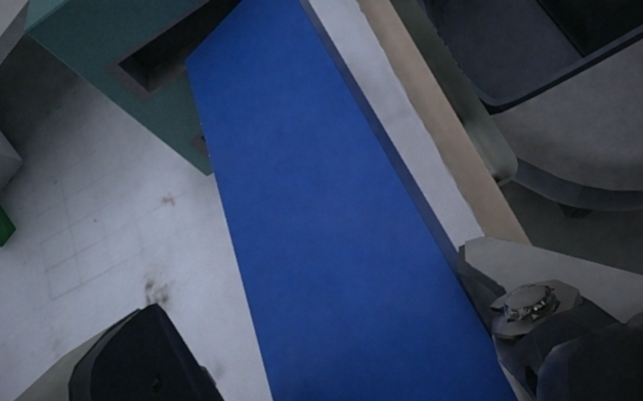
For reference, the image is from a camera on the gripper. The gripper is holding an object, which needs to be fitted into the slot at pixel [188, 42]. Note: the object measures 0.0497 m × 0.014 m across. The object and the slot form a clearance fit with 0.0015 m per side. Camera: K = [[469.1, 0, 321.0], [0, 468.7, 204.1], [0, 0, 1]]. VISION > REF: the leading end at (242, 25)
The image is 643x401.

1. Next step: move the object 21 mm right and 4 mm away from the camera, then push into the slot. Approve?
Not yet. That move goes the wrong way. Swing the object's back end 3° left, pivoting on its leading end. Roll it 11° clockwise, as seen from its back end. Move the object 21 mm left and 4 mm away from the camera. Then guide it straight in.
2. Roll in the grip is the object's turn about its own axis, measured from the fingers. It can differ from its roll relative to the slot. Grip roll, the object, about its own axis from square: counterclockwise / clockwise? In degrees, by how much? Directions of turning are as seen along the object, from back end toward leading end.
Counterclockwise, 14°
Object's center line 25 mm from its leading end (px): (258, 65)
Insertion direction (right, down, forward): [-0.27, -0.76, 0.59]
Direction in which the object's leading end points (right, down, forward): [-0.32, -0.76, 0.57]
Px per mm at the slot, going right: 2.7
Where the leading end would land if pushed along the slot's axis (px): (241, 23)
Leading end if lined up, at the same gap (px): (188, 45)
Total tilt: 3°
